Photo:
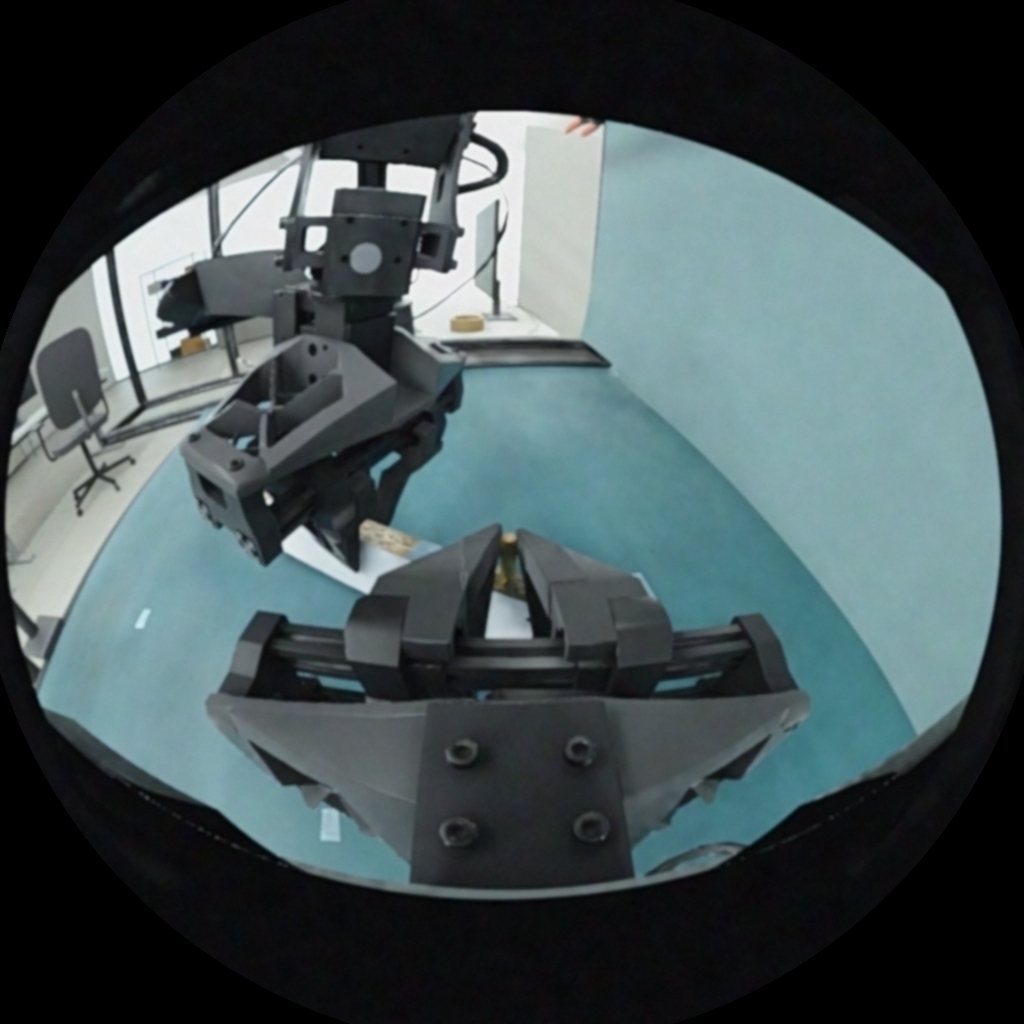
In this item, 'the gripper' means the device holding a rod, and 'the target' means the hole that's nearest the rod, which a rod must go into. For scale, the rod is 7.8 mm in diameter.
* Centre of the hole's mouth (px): [497, 579]
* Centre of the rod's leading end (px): [508, 574]
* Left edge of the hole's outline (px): [489, 579]
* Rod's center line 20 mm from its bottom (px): [508, 544]
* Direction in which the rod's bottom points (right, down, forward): [-0.02, 0.77, 0.64]
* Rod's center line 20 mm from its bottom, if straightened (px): [509, 545]
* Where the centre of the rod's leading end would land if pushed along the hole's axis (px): [507, 577]
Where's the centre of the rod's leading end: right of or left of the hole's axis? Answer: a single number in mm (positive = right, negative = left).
5
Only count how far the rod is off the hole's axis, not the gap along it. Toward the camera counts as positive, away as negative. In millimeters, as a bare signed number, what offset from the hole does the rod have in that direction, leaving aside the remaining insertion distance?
-2
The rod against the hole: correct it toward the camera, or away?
toward the camera
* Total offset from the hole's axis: 5 mm
